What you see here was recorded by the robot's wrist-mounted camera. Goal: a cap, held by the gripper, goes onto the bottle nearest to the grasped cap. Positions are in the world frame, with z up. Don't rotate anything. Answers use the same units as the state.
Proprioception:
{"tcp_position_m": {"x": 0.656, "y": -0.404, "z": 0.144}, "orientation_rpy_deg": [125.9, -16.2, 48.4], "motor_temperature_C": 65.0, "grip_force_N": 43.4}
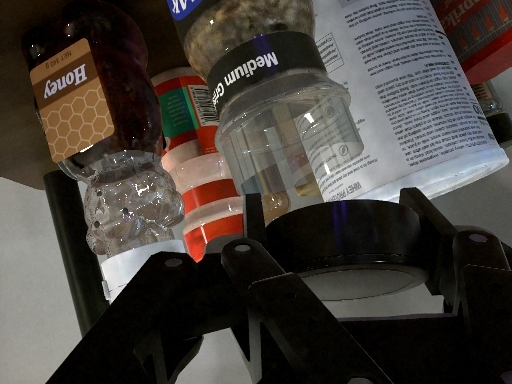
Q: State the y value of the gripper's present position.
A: -0.404 m

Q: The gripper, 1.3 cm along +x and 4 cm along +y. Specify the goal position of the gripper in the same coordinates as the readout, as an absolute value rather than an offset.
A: {"x": 0.669, "y": -0.364, "z": 0.144}

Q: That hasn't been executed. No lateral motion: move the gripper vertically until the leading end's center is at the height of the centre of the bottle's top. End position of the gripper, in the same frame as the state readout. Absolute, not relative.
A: {"x": 0.656, "y": -0.404, "z": 0.102}

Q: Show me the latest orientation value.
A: [125.9, -16.2, 48.4]
